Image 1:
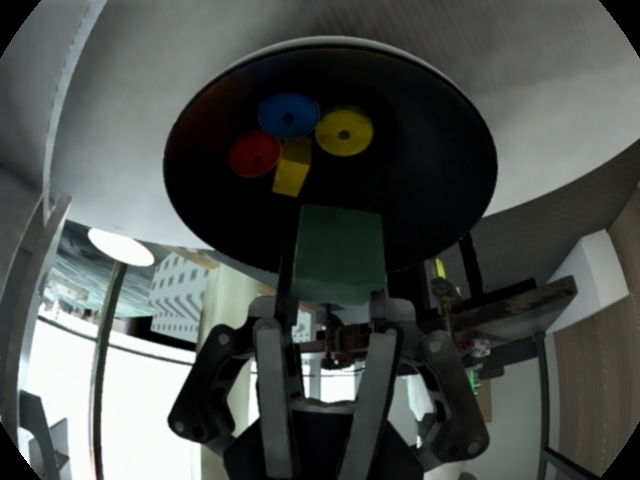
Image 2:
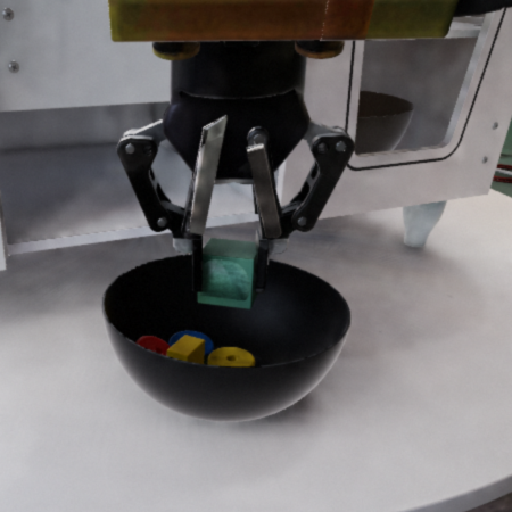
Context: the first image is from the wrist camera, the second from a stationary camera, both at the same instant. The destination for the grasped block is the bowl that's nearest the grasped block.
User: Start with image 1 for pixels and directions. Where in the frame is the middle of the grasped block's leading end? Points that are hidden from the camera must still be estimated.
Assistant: (336, 225)

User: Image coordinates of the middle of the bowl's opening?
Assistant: (330, 219)

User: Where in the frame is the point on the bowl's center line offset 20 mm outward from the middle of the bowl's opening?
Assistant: (330, 254)

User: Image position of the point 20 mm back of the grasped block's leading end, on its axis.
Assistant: (335, 261)

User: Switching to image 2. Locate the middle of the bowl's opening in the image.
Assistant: (224, 301)

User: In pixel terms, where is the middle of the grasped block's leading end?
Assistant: (228, 296)

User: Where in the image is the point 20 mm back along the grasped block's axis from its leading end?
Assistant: (230, 270)

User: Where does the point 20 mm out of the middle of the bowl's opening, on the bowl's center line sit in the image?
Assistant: (226, 274)

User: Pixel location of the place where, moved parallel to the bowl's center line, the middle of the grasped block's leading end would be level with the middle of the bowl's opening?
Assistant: (228, 301)

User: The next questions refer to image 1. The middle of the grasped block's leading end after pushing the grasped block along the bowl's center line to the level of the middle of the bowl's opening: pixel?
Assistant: (336, 219)

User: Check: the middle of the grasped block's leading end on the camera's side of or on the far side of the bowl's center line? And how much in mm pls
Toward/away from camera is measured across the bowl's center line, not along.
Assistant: 0.6 mm to the far side

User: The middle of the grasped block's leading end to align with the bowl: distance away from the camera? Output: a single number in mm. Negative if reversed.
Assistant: -0.6

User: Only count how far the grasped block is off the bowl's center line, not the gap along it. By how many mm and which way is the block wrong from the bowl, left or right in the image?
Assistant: 2.8 mm right

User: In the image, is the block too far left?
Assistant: No

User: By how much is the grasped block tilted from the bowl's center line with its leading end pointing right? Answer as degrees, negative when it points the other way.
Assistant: +2

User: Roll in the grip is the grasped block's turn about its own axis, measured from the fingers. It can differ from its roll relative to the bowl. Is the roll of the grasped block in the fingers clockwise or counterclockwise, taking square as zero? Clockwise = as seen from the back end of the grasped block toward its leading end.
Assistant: Clockwise
